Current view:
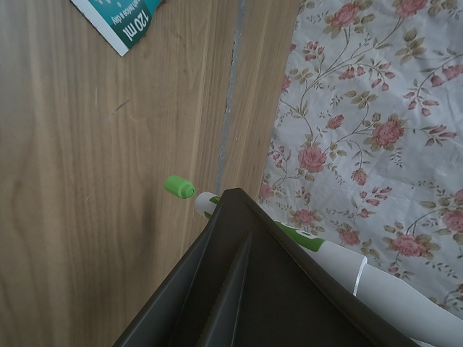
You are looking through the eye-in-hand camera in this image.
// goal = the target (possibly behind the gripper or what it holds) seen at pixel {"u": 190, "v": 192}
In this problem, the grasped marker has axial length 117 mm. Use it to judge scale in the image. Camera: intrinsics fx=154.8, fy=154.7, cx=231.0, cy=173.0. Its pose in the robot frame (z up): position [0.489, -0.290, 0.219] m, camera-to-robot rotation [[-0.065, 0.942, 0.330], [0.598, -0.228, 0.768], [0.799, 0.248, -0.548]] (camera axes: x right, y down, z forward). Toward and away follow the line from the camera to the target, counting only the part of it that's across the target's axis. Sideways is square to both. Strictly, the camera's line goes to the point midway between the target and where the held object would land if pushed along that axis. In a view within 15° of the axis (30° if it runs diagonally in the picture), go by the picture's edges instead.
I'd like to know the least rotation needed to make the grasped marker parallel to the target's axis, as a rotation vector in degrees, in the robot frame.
[-12, 9, 0]

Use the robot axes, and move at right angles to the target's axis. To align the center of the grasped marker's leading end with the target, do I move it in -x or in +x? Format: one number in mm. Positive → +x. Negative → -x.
1.4

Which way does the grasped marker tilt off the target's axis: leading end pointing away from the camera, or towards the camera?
Away

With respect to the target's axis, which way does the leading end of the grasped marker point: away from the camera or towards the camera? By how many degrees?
Away, 15°

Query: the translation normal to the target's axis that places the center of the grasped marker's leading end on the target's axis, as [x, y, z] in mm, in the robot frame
[1.4, 5.6, 0.0]

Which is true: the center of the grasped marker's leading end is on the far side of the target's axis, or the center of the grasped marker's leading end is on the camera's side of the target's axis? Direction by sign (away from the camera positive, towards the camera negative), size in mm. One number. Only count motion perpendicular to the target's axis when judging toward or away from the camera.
-5.2

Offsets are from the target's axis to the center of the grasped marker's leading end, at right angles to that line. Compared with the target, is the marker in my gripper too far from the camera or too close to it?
It's too close to the camera.

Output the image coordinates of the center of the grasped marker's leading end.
[204, 202]

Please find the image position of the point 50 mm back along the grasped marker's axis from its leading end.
[254, 229]

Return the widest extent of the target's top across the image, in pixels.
12 px

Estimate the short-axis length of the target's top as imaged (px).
9 px

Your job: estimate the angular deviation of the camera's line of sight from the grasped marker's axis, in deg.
36°

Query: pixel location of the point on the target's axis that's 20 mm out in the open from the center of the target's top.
[207, 200]

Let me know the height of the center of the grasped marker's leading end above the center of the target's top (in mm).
22.6 mm

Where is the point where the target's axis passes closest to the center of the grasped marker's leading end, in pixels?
[209, 201]
